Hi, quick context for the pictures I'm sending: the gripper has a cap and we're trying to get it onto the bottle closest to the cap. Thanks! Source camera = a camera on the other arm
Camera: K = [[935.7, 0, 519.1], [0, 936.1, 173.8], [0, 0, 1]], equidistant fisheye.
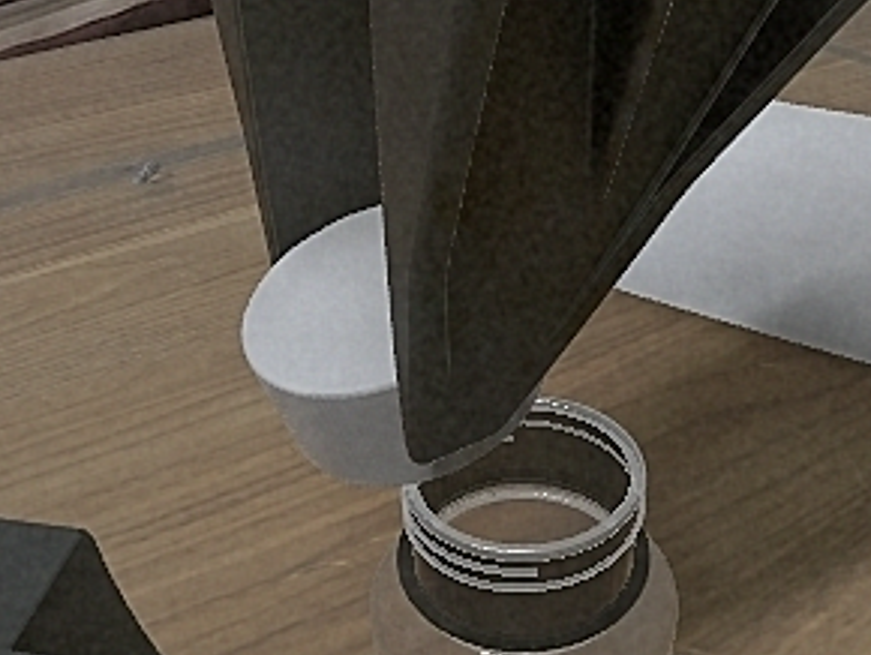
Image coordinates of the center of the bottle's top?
(523, 465)
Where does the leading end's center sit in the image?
(416, 387)
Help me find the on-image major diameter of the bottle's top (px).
246
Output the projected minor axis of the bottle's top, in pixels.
161
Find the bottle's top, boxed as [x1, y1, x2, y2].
[400, 392, 646, 554]
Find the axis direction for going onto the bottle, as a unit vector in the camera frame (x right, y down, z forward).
[0.01, 0.91, 0.40]
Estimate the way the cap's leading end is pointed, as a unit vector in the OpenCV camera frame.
[0.24, 0.81, 0.54]
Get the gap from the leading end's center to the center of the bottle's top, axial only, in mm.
7.1
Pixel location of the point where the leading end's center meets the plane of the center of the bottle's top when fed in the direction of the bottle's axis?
(419, 428)
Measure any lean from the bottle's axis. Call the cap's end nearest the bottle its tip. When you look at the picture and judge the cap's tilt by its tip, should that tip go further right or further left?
The tip should go further left.
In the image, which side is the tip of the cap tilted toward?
Right
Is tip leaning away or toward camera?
away
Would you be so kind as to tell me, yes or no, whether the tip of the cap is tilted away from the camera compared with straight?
Yes
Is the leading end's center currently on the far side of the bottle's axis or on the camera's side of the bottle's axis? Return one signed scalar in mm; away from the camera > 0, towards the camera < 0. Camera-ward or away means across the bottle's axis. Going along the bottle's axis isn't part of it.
9.0
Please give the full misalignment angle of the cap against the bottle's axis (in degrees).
17
